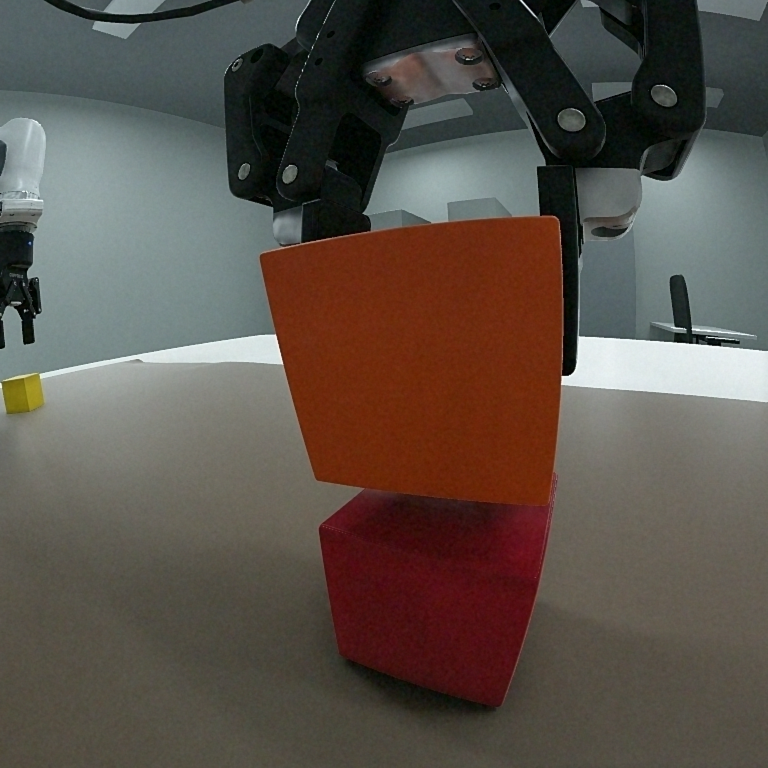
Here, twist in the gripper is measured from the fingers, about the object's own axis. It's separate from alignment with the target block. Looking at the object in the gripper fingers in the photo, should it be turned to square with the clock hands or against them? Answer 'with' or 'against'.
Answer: with
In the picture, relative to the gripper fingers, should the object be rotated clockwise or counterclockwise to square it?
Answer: It should be rotated clockwise.
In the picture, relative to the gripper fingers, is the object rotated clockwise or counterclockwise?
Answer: It's rotated counterclockwise.
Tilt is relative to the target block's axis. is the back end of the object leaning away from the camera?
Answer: no
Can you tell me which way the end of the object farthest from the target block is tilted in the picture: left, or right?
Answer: Left
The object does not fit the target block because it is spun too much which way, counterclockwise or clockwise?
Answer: counterclockwise
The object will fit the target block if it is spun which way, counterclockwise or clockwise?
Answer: clockwise
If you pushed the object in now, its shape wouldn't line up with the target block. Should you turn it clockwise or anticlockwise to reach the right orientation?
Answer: Turn it clockwise.
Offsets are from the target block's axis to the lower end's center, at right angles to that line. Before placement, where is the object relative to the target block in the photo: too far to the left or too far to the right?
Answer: It's too far to the left.
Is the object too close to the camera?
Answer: No.
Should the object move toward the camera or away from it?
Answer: toward
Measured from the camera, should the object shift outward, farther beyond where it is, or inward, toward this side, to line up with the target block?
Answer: Inward
